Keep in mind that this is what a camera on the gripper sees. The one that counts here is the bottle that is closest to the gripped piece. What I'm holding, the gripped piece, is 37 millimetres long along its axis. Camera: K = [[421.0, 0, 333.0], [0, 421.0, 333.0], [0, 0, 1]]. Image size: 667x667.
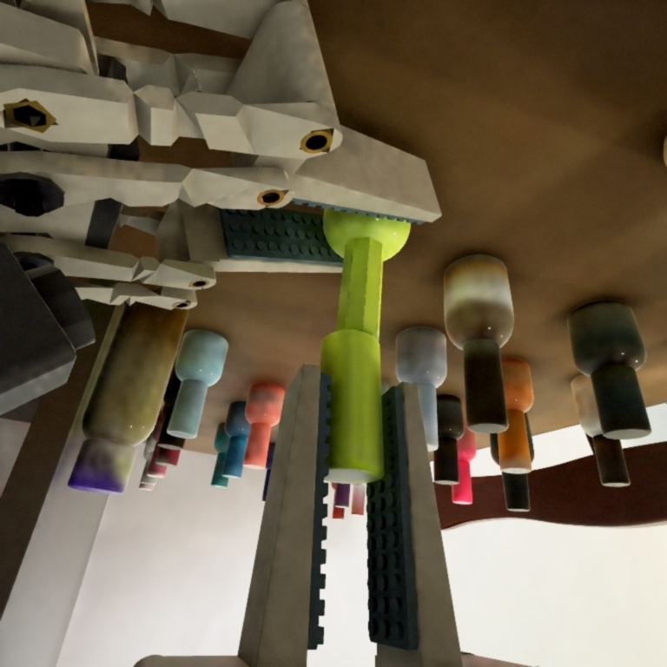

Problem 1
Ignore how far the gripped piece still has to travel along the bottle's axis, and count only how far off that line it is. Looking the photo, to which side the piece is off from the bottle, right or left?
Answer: Left

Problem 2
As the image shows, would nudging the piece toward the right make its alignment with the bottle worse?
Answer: No

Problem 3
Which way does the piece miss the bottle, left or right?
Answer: left

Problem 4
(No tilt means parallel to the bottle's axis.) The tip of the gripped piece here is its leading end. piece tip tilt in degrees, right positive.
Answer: -3

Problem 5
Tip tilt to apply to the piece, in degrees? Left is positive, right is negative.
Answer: -3°

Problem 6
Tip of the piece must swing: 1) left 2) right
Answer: 2

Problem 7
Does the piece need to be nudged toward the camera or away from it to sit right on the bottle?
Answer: Away from it

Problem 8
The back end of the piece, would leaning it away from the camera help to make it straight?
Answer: Yes

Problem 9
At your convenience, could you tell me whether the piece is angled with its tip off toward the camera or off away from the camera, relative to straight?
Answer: Away

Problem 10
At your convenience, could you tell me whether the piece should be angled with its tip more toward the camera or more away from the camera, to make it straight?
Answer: Toward
